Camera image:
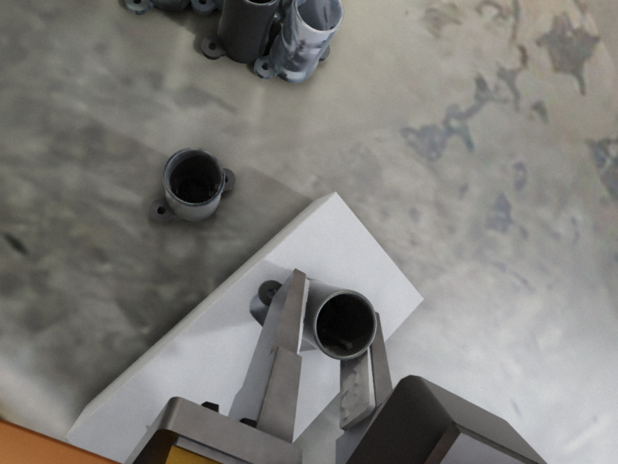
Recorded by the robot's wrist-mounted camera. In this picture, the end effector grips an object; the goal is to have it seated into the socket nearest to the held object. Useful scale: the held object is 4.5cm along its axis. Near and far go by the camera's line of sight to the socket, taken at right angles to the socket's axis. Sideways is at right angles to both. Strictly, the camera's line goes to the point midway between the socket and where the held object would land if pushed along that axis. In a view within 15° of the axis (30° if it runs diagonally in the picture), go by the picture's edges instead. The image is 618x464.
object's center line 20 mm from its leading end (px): (320, 313)
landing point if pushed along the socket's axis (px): (304, 306)
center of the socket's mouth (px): (300, 319)
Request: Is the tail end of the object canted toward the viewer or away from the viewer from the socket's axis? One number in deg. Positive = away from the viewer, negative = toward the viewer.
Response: 0
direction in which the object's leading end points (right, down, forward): [-0.29, 0.06, 0.96]
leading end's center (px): (304, 306)
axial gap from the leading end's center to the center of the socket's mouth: 0 mm
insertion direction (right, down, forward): [-0.29, 0.05, 0.96]
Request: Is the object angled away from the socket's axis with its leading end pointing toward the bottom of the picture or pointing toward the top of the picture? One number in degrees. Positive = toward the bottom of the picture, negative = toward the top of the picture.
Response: 0
